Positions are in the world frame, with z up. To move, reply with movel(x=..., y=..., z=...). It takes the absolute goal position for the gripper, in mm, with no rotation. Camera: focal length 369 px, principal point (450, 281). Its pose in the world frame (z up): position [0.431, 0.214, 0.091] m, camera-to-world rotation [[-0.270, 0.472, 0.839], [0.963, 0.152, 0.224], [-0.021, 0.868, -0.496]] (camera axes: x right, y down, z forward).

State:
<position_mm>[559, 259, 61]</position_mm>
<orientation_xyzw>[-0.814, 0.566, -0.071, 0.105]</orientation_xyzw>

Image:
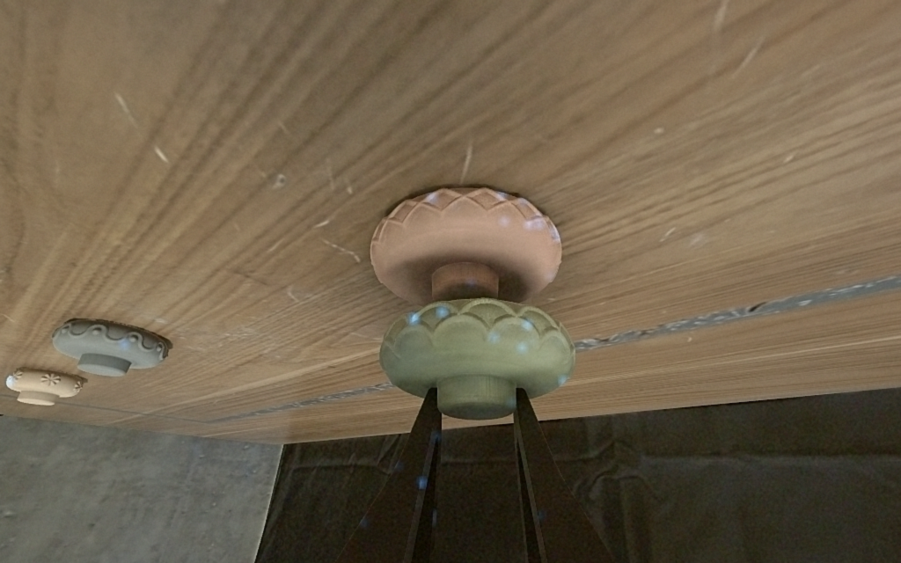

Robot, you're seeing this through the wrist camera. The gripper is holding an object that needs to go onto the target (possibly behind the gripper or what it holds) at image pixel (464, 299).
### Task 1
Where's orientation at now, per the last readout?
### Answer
[-0.814, 0.566, -0.071, 0.105]

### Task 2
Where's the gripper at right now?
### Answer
[559, 259, 61]

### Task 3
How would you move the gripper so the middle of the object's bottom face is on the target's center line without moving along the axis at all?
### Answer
movel(x=561, y=255, z=61)

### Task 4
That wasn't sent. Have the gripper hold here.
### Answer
movel(x=559, y=259, z=61)
